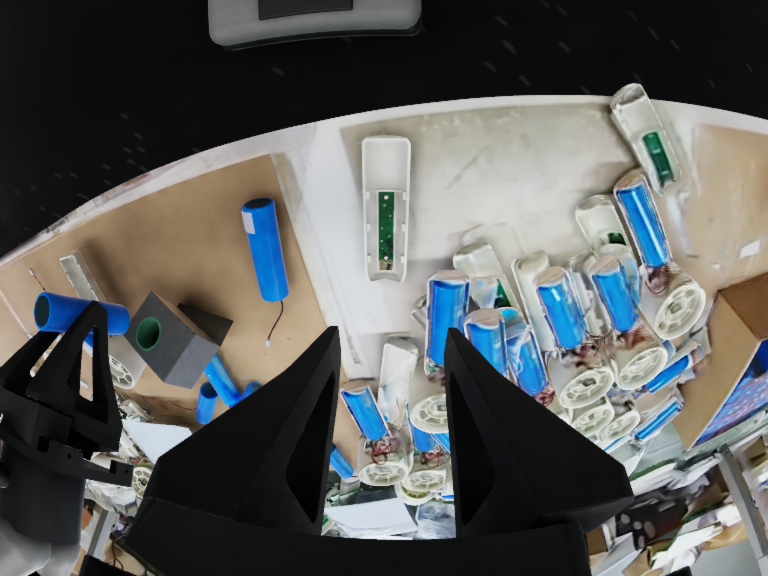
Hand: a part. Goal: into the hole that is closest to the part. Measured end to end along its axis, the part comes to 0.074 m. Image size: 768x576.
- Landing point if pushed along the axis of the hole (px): (141, 330)
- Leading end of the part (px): (120, 320)
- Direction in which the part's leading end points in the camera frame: [0.02, 0.14, 0.99]
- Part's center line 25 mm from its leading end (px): (97, 317)
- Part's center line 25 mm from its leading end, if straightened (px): (98, 309)
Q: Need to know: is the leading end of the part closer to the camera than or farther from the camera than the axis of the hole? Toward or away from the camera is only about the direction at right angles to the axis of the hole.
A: Farther
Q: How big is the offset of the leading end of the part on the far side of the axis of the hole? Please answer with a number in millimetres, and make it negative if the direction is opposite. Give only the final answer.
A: 8
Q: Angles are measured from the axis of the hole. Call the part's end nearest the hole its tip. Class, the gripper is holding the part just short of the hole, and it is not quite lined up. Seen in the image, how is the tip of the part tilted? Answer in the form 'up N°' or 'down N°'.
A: up 13.0°
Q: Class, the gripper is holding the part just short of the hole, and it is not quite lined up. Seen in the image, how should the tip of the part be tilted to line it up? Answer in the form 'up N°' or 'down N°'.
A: down 13.0°
